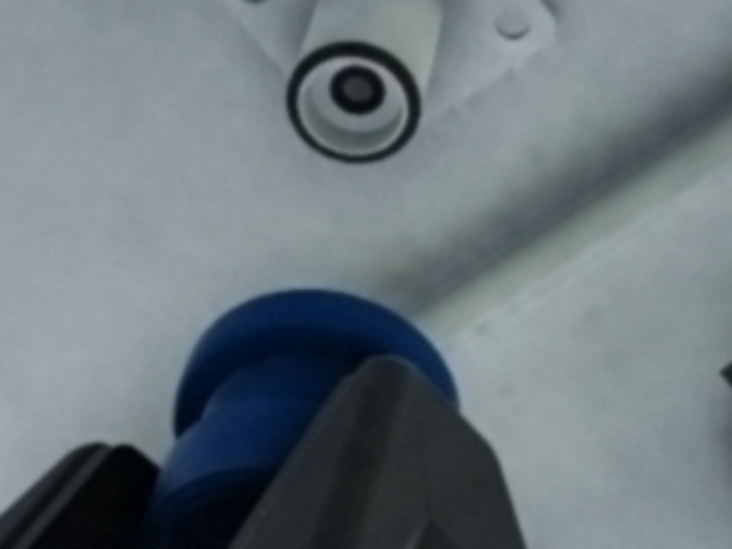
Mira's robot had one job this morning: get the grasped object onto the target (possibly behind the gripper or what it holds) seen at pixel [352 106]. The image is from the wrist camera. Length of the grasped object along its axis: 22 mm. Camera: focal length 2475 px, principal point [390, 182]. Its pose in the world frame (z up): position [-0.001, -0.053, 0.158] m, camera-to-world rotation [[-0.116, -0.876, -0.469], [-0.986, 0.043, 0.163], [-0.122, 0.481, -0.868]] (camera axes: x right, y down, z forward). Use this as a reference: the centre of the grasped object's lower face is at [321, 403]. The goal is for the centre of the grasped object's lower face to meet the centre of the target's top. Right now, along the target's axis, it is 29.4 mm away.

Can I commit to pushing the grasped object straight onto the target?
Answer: No. Shift the grasped object 3 mm to the left and 1 mm toward the viewer. Then push it straight on.

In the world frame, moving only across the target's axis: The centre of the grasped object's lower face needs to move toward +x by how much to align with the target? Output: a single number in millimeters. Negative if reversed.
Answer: 2

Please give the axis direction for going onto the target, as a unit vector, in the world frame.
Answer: [0.00, 0.00, -1.00]

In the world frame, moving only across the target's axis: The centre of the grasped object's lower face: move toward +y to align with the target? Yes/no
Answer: yes

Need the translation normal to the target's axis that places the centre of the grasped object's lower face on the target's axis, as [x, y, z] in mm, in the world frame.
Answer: [2.4, 2.1, 0.0]

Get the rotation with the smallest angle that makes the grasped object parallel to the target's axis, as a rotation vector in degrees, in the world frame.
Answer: [0, 0, 0]

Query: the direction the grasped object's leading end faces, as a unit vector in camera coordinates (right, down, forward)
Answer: [0.13, -0.49, 0.86]

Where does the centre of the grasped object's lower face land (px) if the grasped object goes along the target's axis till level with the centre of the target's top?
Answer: [390, 139]

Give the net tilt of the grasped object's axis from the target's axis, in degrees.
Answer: 1 degree
